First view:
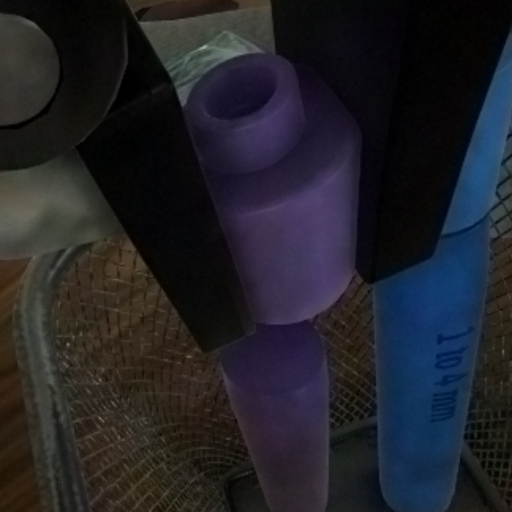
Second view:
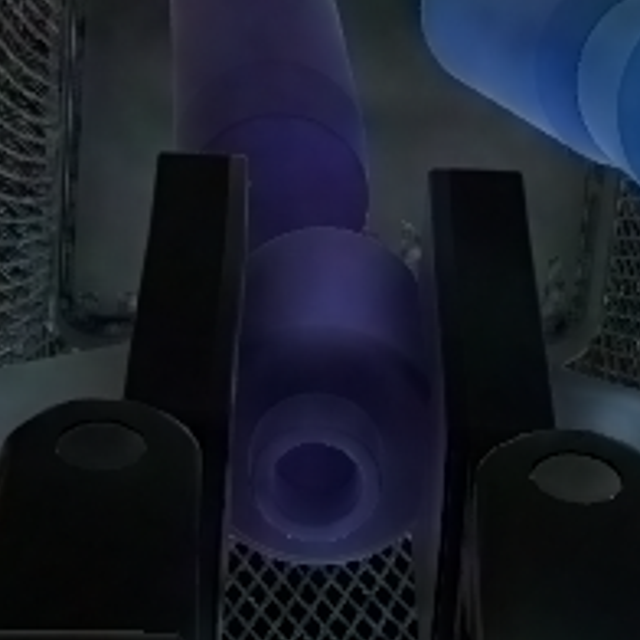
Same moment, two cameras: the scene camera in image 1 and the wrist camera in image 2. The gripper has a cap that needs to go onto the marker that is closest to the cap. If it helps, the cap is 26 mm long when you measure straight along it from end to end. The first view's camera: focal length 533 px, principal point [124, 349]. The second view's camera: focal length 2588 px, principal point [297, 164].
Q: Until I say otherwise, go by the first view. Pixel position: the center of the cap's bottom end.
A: [282, 269]

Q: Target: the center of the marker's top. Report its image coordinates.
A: [270, 350]

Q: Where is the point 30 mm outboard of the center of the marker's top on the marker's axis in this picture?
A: [252, 212]

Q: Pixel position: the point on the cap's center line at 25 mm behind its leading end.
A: [242, 97]

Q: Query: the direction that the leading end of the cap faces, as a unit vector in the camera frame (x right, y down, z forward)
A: [0.37, 0.43, 0.82]

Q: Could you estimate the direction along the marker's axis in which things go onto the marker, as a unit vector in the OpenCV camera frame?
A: [0.29, 0.49, 0.82]

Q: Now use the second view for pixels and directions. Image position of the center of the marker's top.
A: [276, 203]

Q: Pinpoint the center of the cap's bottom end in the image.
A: [324, 319]

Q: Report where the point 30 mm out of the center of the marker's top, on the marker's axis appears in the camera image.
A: [304, 354]

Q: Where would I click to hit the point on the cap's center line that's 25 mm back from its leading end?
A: [318, 477]

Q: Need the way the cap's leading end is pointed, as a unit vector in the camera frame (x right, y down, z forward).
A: [0.02, -0.36, 0.93]

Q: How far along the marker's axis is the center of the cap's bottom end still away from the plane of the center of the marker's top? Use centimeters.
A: 2.0 cm

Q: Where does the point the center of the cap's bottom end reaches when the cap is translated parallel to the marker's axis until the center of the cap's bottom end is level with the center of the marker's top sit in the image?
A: [303, 220]

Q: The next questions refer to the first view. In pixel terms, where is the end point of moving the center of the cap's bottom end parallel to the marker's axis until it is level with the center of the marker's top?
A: [288, 352]

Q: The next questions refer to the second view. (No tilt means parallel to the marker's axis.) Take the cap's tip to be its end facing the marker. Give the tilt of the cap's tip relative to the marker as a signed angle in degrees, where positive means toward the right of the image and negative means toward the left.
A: +6°

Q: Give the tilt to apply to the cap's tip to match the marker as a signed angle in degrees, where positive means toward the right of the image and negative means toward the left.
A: -6°

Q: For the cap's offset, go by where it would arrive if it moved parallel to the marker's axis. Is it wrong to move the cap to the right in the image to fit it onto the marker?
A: Yes

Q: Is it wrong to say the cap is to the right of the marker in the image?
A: No

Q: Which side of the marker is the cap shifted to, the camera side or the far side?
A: The far side, 2 mm.

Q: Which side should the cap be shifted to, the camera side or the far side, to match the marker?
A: The camera side, 2 mm.
